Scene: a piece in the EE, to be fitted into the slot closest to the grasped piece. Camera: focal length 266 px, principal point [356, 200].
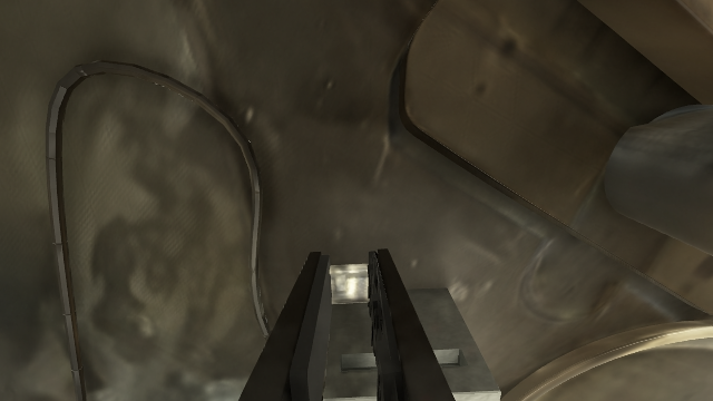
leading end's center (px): [351, 300]
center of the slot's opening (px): [363, 361]
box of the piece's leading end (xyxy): [328, 295, 374, 305]
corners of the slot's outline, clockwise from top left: [339, 354], [385, 352], [388, 369], [338, 371]
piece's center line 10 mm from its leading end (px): [349, 274]
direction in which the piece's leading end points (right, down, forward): [0.04, 0.97, 0.24]

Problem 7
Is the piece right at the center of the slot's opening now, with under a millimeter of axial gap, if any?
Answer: no
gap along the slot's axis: 30.3 mm
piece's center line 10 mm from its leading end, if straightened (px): [349, 276]
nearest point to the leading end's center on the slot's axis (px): [360, 299]
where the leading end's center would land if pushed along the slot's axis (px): [354, 363]

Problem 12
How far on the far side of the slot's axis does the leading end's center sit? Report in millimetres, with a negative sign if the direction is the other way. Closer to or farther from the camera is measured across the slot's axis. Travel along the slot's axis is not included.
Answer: -0.4

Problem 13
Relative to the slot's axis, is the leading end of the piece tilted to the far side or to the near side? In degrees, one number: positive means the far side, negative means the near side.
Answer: -6

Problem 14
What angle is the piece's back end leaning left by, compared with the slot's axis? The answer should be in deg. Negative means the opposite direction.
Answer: 0

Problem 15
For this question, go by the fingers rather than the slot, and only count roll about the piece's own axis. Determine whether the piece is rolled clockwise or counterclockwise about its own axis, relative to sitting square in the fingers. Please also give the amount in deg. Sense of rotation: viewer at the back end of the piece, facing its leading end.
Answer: counterclockwise, 1°

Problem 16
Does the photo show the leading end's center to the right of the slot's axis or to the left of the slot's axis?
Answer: left

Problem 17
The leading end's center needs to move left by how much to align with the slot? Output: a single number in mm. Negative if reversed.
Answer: -3.3
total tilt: 6°
